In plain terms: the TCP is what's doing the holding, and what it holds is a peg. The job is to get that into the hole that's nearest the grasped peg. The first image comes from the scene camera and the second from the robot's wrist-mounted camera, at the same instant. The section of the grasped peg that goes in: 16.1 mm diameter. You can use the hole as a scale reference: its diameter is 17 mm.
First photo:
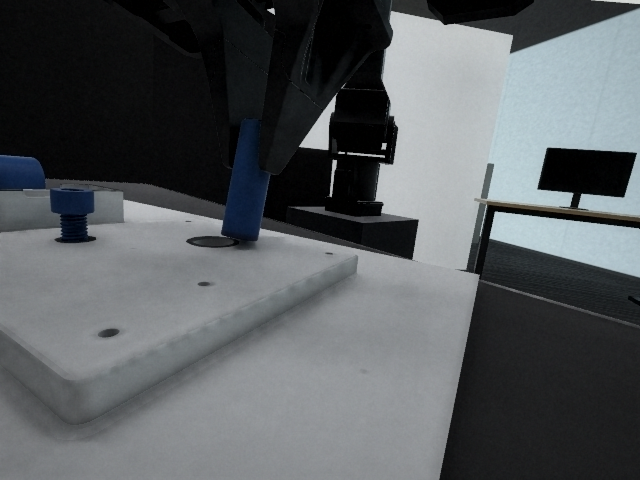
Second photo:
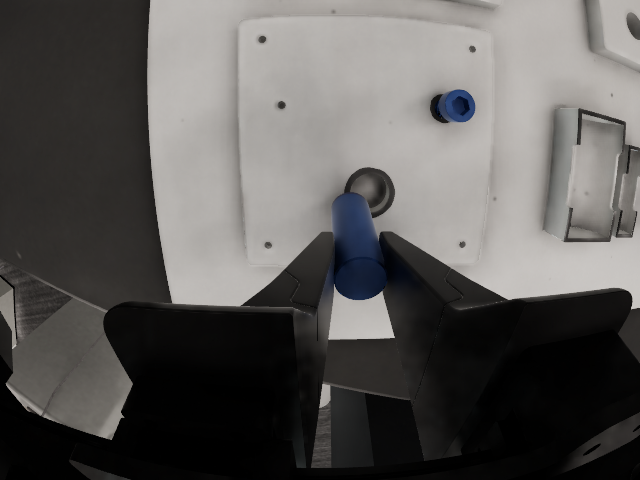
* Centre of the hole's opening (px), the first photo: (213, 241)
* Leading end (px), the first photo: (239, 238)
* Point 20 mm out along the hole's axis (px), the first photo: (215, 195)
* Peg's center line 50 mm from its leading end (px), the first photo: (260, 125)
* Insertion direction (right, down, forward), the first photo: [-0.10, 0.97, 0.20]
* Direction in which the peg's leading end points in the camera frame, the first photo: [-0.19, 0.98, 0.03]
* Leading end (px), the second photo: (349, 209)
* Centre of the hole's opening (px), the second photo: (370, 193)
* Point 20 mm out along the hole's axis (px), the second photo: (377, 203)
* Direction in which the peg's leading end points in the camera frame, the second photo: [0.01, -0.49, 0.87]
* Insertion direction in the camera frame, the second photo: [0.01, -0.32, 0.95]
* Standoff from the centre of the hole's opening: 2 mm
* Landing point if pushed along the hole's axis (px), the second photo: (349, 208)
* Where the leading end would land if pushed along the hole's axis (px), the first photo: (239, 242)
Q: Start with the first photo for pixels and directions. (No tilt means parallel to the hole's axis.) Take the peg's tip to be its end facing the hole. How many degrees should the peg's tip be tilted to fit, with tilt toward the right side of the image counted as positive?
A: 8°
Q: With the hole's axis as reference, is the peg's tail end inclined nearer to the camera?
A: No
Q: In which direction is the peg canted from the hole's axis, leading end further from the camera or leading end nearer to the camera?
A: Nearer
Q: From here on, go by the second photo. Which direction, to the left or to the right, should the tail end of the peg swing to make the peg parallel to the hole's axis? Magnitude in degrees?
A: 0°
